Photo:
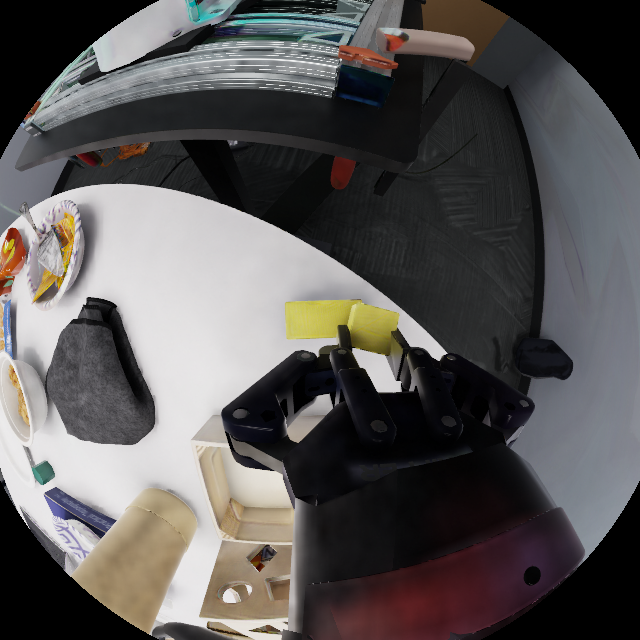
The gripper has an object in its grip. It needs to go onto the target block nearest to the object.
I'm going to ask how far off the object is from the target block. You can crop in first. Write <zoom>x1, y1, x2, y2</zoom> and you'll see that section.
<zoom>230, 210, 450, 430</zoom>
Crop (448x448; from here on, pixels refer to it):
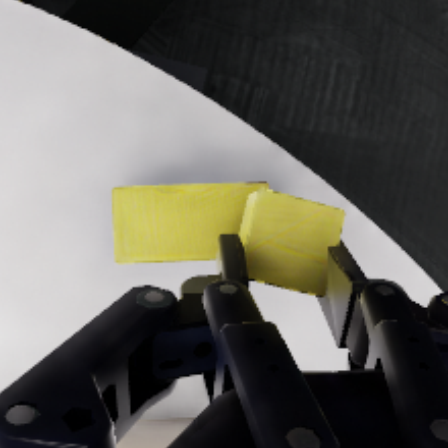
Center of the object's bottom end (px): (278, 241)
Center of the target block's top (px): (193, 222)
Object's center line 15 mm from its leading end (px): (285, 242)
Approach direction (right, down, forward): [-0.08, 0.00, 1.00]
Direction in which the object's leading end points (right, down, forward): [0.01, 0.01, 1.00]

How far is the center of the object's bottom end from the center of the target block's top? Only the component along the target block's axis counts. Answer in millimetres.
Unclear from nearly end-on: roughly 0 to 6 mm. A side view would help.
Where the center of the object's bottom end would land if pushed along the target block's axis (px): (276, 241)
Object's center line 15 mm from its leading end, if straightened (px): (289, 243)

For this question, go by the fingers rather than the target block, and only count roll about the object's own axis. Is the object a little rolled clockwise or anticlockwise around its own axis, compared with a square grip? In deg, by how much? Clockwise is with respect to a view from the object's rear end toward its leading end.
Clockwise, 12 degrees

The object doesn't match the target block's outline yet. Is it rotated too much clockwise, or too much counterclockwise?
It's rotated too much clockwise.

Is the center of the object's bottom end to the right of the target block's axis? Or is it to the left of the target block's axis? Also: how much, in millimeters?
Right, 31.5 mm

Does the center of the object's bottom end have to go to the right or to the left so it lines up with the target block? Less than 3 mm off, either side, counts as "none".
Left

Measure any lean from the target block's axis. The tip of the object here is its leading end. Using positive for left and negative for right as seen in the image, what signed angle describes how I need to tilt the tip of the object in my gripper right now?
5°

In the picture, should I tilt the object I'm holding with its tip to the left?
Yes

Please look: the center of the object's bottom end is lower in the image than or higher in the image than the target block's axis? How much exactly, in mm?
Lower, 7.1 mm

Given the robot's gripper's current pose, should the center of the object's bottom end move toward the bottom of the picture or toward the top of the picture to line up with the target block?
Up

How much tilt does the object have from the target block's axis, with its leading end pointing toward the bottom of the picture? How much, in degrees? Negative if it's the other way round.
1
